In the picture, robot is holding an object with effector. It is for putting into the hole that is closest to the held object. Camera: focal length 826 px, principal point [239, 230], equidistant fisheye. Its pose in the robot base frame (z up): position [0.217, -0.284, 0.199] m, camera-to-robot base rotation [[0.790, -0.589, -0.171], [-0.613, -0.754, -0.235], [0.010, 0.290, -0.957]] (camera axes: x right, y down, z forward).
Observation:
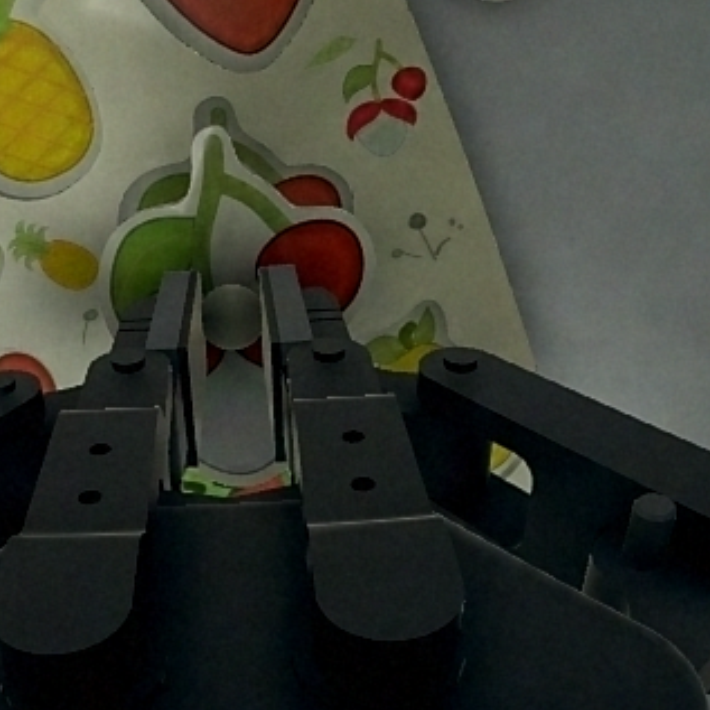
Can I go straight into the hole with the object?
No. Tilt the object's rear end 6° to the far side, pivoting on its leading end. Shift the object 0.7 mm to the near side. Then push it straight in.

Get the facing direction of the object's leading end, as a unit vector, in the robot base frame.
[-0.06, -0.09, -0.99]

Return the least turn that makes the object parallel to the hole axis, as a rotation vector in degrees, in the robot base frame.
[5, -3, 0]

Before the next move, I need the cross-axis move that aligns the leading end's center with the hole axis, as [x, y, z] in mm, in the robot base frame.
[0.7, 0.4, 0.0]

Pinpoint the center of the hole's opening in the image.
[227, 260]

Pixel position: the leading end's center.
[225, 315]

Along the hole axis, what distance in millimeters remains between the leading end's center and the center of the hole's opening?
33.3 mm

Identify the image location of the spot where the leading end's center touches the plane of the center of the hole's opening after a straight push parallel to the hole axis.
[226, 263]
